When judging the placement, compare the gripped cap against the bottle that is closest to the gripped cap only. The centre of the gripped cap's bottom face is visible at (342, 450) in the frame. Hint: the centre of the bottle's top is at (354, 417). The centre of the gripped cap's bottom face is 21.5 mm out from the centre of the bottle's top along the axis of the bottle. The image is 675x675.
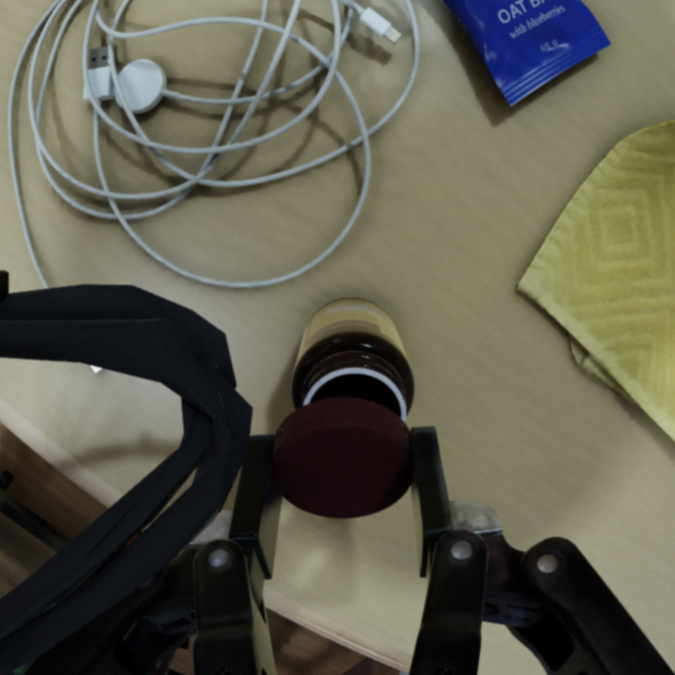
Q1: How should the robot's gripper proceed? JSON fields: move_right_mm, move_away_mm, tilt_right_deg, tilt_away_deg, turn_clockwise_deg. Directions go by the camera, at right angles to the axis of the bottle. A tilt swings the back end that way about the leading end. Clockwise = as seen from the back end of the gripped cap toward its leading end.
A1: {"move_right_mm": 3.7, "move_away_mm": -0.3, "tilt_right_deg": 0, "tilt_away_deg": -16, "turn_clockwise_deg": 0}
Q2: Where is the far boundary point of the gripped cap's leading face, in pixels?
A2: (344, 494)
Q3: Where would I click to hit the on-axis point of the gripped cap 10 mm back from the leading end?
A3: (342, 475)
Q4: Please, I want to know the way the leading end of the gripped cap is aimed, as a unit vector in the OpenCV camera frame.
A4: [0.06, -0.49, 0.87]
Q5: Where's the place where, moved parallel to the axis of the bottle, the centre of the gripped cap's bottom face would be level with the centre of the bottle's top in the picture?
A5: (343, 418)
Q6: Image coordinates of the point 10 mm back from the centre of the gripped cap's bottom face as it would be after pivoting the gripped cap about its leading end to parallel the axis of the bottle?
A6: (342, 467)
